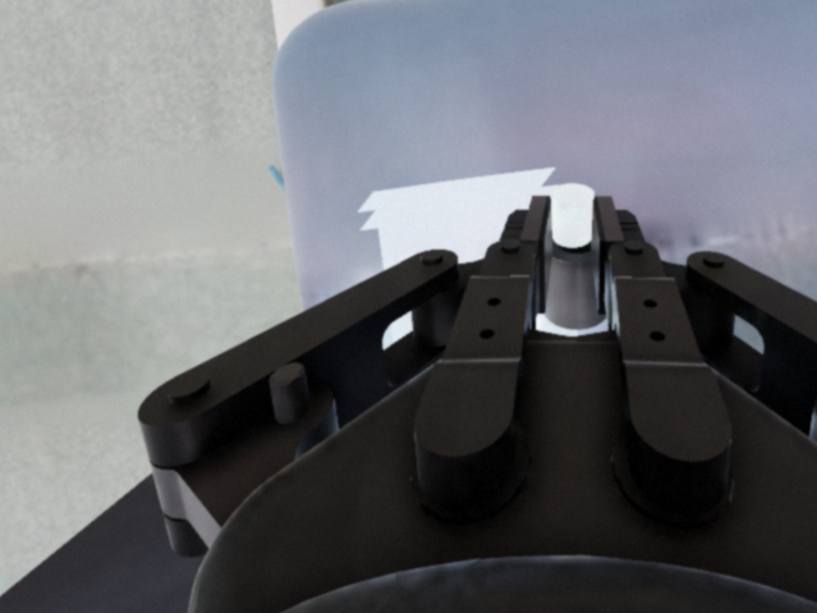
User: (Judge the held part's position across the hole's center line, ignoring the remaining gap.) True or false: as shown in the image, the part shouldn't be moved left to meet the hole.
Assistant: True
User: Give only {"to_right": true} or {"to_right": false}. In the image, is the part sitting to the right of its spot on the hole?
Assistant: {"to_right": false}
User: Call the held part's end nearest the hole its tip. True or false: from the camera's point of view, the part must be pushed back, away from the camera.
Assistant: True
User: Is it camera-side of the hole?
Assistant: Yes.
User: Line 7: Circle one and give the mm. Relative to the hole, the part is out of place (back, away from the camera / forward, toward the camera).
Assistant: Forward, toward the camera, 8.2 mm
